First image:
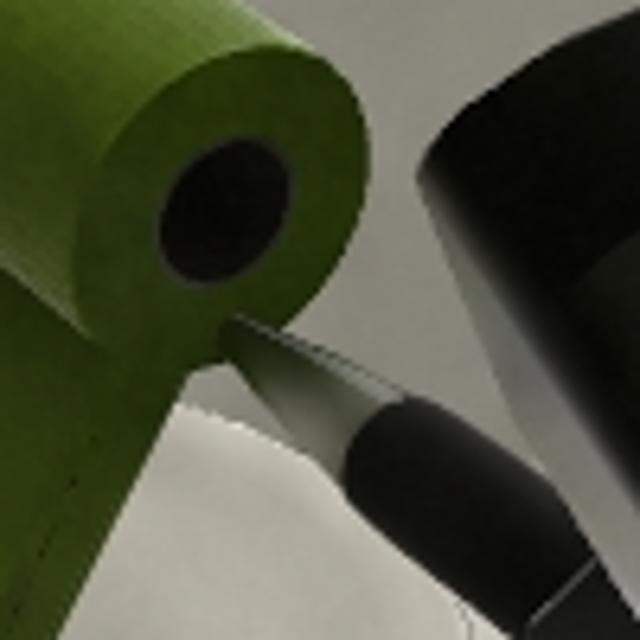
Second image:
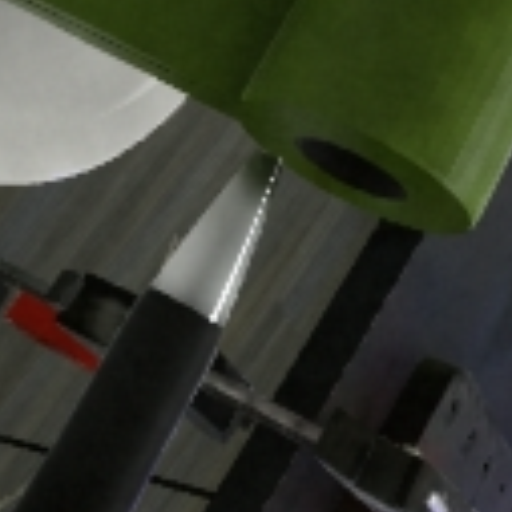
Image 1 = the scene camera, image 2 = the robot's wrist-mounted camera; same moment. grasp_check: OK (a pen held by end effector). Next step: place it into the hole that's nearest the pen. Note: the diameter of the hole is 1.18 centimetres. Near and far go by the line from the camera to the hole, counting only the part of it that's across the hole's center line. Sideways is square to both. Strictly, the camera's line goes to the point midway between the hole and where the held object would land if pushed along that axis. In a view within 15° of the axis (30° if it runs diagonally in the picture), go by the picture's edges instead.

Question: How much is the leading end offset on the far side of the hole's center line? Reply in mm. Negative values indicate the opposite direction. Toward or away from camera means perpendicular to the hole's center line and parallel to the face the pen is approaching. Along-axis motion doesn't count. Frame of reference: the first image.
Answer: +6.8
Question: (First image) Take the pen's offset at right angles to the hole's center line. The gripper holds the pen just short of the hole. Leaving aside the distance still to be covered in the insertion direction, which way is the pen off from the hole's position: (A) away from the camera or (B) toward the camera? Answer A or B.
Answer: A
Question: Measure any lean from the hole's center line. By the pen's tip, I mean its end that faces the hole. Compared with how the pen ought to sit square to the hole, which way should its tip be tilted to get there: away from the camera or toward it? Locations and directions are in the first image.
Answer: Away from the camera
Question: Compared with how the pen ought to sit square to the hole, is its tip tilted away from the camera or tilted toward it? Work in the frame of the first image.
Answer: Toward it
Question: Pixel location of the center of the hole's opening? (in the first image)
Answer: (225, 211)
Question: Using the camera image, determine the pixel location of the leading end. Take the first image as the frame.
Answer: (232, 331)
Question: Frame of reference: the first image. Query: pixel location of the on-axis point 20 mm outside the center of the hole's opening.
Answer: (381, 329)
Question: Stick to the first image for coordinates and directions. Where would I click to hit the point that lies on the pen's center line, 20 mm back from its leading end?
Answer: (398, 458)
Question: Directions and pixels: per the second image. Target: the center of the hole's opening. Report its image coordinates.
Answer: (349, 168)
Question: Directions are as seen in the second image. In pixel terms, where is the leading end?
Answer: (269, 157)
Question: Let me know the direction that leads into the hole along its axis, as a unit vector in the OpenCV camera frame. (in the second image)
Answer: [0.50, -0.84, 0.20]
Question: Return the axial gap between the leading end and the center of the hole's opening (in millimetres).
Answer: 1.7
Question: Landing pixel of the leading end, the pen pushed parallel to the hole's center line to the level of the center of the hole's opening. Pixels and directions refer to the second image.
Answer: (276, 144)
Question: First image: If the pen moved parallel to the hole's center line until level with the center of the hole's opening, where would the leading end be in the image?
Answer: (219, 321)
